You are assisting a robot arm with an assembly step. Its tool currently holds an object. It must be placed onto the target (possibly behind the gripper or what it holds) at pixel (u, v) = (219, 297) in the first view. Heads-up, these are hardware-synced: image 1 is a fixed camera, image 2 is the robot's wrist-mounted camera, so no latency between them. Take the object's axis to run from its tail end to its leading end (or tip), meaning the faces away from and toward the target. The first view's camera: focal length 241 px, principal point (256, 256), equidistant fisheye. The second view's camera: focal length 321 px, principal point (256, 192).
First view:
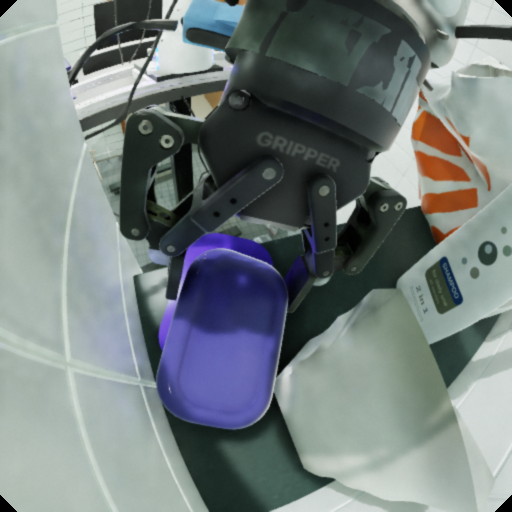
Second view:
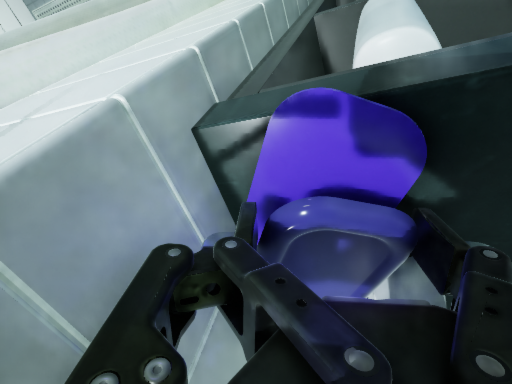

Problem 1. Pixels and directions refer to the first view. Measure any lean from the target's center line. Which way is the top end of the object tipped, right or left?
It's tipped right.
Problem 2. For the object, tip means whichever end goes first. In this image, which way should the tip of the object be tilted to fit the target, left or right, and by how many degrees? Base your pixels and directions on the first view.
Right, 13 degrees
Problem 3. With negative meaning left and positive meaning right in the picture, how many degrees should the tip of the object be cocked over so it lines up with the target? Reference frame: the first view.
13°
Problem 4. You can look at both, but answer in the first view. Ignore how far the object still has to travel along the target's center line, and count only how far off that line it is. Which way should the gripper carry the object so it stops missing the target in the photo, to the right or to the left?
It should carry it to the left.
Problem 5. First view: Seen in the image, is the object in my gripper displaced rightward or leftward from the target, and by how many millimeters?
Rightward, 7 mm
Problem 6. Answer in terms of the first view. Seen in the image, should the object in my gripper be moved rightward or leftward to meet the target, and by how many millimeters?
Leftward, 7 mm
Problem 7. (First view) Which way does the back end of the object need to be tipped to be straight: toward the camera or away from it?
The back end needs to be tipped away from the camera.
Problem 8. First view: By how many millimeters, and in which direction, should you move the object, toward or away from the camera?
33 mm away from the camera
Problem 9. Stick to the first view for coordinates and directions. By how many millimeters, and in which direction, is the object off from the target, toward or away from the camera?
33 mm toward the camera
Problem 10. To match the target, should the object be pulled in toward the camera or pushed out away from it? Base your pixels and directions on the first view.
Pushed out
